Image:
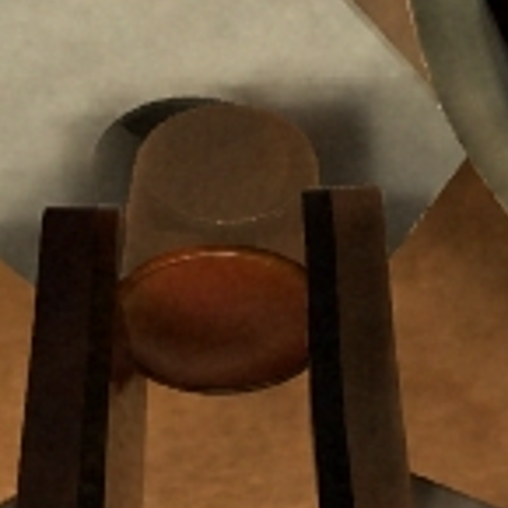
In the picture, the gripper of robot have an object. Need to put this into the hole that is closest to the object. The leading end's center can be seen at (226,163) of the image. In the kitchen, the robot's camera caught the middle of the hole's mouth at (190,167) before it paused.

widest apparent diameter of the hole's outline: 196 px
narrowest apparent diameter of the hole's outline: 136 px
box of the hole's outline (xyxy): [91, 96, 287, 233]
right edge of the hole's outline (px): (289,170)
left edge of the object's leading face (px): (133,160)
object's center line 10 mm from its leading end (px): (223,246)
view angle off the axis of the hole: 48 deg
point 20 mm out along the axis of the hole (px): (181,339)
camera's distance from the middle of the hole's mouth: 14.3 cm
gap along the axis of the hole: 1.6 mm
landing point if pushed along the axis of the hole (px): (226,151)

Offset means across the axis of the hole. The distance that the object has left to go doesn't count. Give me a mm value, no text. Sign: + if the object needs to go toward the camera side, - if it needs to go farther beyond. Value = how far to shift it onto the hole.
-2.5

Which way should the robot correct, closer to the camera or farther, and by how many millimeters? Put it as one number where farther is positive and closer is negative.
+2.5 mm

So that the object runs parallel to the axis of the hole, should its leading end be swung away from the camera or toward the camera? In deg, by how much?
1 deg away

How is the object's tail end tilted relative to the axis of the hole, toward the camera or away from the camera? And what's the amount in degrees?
1 deg away

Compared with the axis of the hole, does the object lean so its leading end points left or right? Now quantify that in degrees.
1 deg right
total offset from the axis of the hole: 4.4 mm
